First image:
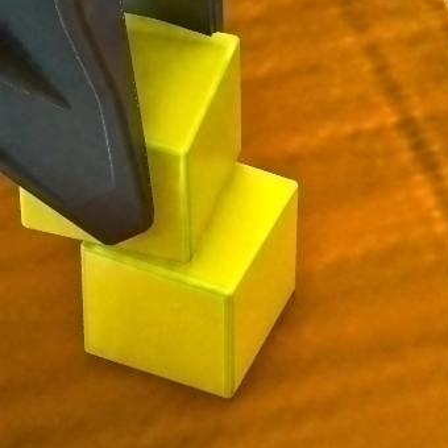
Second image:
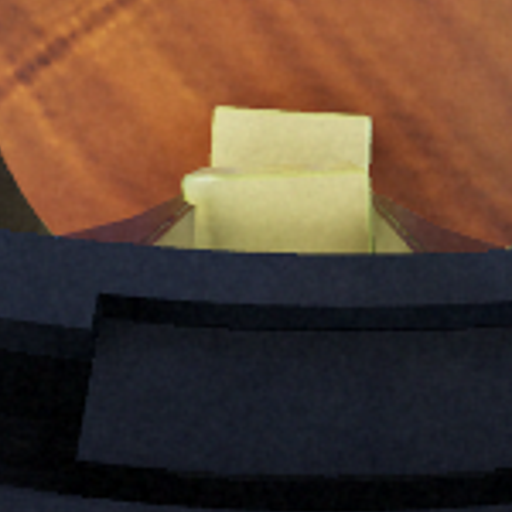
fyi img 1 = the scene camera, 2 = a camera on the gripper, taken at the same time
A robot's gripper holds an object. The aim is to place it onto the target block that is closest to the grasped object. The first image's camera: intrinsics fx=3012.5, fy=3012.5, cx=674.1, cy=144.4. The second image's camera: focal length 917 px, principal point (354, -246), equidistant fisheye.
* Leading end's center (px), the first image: (133, 188)
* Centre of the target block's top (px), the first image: (190, 211)
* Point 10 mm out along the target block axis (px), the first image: (189, 173)
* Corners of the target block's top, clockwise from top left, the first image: (151, 131), (301, 179), (231, 296), (76, 245)
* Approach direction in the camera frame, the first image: [-0.10, 0.69, 0.72]
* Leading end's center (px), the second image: (283, 244)
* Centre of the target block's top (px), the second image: (288, 186)
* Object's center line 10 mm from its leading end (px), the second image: (283, 251)
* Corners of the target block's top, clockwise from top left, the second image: (212, 105), (371, 114), (365, 264), (204, 255)
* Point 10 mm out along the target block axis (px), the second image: (287, 190)
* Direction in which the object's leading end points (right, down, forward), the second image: [-0.07, 0.39, 0.92]
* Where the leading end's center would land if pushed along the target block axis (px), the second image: (284, 243)
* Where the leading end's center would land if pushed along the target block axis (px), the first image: (133, 191)
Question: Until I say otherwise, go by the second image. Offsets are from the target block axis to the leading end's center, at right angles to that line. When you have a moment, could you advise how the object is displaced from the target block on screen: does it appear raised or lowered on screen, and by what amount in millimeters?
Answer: Lowered, 11.1 mm
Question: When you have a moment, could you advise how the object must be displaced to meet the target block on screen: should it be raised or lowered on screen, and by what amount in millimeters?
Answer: Raised, 11.1 mm
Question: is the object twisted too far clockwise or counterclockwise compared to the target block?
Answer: counterclockwise
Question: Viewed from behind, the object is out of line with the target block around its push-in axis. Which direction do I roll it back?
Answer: Clockwise
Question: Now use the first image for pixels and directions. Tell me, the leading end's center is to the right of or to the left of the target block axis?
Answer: Left
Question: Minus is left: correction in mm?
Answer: 9.8 mm
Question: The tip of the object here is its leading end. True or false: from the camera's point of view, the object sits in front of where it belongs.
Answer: False
